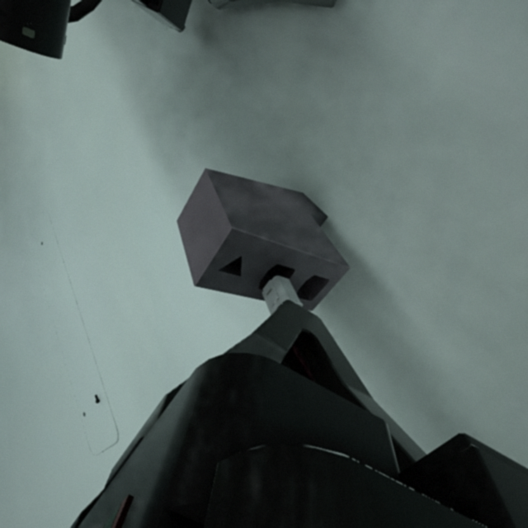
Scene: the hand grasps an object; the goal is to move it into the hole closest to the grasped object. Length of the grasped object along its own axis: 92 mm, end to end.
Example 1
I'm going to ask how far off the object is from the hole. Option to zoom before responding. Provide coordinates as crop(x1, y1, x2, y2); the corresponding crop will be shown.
crop(220, 230, 320, 330)
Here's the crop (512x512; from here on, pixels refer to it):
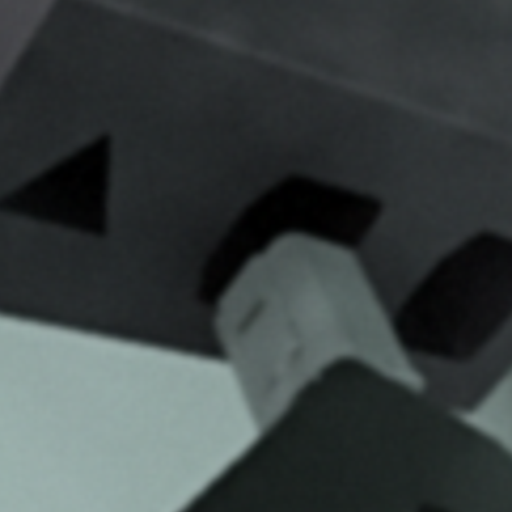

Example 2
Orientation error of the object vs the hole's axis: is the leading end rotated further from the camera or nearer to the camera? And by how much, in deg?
further, 2.6°

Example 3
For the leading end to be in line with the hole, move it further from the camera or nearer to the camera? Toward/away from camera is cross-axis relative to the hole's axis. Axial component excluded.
nearer

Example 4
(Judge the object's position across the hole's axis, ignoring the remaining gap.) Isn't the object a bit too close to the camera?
No

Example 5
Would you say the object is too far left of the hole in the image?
Yes

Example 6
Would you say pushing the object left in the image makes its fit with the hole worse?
Yes

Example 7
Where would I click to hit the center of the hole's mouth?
[285, 249]

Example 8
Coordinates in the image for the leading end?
[279, 289]

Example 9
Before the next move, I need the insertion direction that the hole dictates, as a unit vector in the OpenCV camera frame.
[-0.32, -0.65, 0.69]

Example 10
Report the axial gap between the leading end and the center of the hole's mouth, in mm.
2.2 mm

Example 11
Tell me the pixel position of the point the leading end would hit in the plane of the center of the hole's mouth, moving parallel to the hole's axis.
[269, 270]
